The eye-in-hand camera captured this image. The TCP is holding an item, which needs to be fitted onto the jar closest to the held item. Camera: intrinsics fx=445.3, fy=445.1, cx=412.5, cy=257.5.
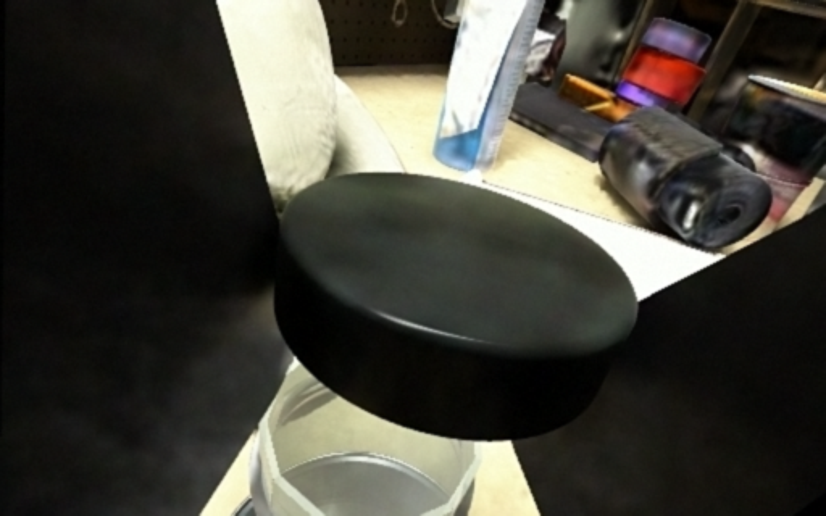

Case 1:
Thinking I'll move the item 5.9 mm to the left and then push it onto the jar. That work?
Not yet. Swing the item's tail end 7 degrees nearer to the camera, pivoting on its lower end. Then make that move, and push it straight on.
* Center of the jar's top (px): (376, 414)
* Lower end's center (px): (440, 307)
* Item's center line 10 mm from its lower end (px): (456, 251)
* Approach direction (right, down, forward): [-0.19, 0.80, 0.57]
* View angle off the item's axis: 57 degrees
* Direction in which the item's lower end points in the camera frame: [-0.20, 0.86, 0.47]
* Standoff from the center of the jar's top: 31.7 mm
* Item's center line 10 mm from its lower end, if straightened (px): (455, 255)
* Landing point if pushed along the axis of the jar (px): (404, 424)
